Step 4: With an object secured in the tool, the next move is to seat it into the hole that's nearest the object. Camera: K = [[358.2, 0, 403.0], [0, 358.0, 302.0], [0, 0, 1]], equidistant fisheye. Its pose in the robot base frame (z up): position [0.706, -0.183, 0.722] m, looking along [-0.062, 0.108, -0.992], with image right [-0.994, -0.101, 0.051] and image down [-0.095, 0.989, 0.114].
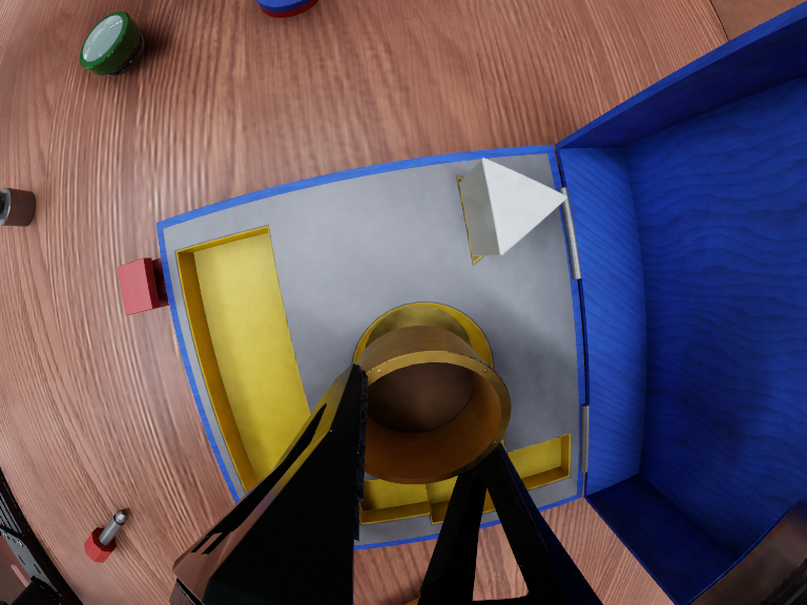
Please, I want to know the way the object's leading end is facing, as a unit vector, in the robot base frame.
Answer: [0.07, -0.25, -0.97]

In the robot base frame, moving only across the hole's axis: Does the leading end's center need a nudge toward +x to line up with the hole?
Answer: no

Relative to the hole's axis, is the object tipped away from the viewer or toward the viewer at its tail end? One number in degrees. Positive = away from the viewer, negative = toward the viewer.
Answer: 15

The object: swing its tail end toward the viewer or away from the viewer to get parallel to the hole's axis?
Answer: toward

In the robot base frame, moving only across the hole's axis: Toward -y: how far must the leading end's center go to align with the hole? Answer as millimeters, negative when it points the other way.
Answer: 1.0

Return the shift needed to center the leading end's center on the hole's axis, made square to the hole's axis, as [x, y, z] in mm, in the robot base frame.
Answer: [-3.8, -1.0, 0.0]
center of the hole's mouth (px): [423, 374]
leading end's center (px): [416, 383]
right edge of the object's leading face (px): [478, 365]
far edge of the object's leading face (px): [430, 429]
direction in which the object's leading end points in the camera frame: [-0.09, -0.36, 0.93]
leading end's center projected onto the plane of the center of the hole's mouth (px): [414, 375]
